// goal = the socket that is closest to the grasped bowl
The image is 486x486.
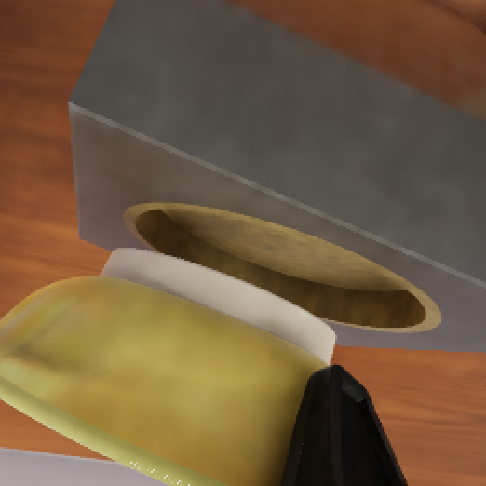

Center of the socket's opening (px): (268, 274)
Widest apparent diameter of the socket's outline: 306 px
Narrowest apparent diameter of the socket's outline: 72 px
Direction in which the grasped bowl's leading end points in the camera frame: [0.37, -0.91, 0.18]
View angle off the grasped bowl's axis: 81°
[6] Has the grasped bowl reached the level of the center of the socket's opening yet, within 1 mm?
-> No
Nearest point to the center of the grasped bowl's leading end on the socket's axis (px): (255, 311)
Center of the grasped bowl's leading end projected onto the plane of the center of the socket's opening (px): (233, 257)
